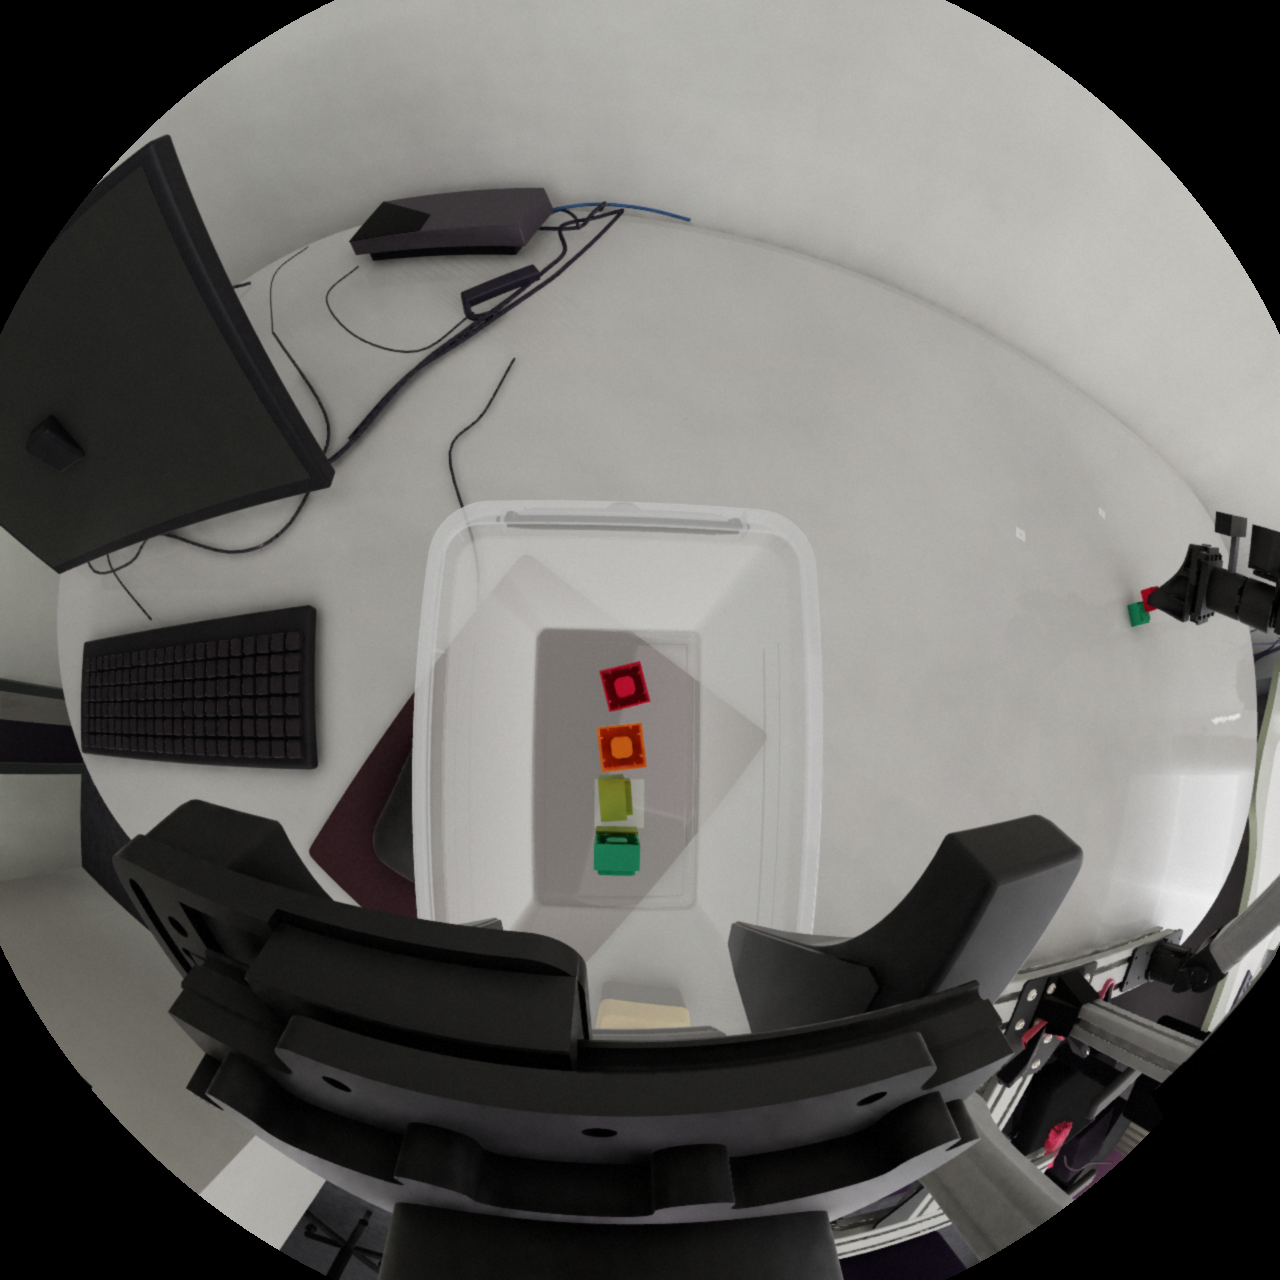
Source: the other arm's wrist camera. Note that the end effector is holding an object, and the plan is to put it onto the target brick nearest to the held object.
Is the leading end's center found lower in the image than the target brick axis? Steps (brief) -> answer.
Leading end at (1147, 600), target brick at (1145, 611)
Gap along the axis ≈ 1.5 mm
Pushed straight on, it lands at (1146, 601)
Its miss has a component of 10.1 px toward the top of the picture
Scale that way ≈ 0.7 px/mm
Offset = 10.1 / 0.7 = 14.4 mm
Answer: no
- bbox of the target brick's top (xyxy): [1140, 602, 1151, 621]
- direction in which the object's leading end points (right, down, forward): [-0.04, 0.19, 0.98]
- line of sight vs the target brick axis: 63°
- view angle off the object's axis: 63°
